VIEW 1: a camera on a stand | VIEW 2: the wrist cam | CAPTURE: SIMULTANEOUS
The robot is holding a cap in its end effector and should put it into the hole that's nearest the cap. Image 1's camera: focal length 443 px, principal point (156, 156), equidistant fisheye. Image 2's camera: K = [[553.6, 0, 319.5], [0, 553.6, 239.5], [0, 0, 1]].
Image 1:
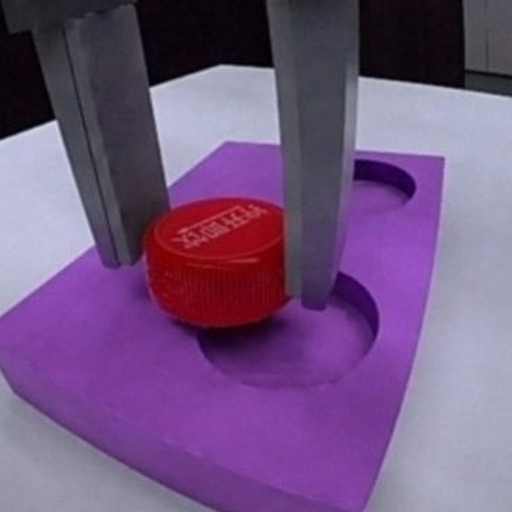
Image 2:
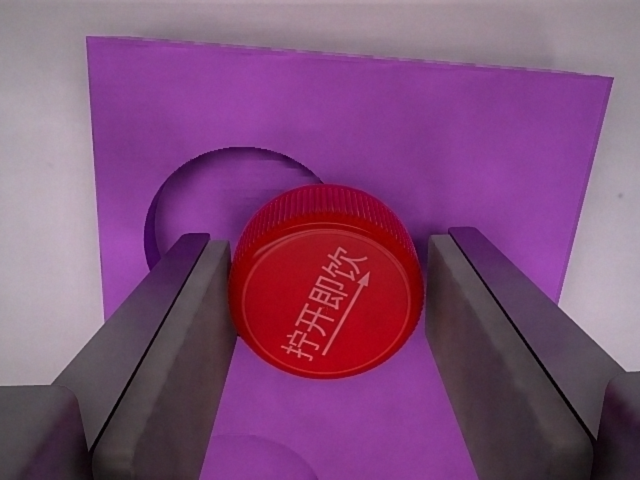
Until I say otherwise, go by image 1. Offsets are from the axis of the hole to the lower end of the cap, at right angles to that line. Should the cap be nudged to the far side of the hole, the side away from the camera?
No
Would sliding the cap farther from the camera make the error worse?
Yes
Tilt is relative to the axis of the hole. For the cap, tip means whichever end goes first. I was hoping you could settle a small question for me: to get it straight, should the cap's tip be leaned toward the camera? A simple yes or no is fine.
No
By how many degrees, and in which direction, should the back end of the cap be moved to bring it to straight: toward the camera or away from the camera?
5°, toward the camera
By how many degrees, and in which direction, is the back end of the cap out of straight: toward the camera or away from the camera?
5°, away from the camera
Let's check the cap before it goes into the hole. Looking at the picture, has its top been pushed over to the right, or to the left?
Right
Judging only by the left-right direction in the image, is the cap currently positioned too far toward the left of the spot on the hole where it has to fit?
Yes
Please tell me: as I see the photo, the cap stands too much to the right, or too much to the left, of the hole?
Too much to the left
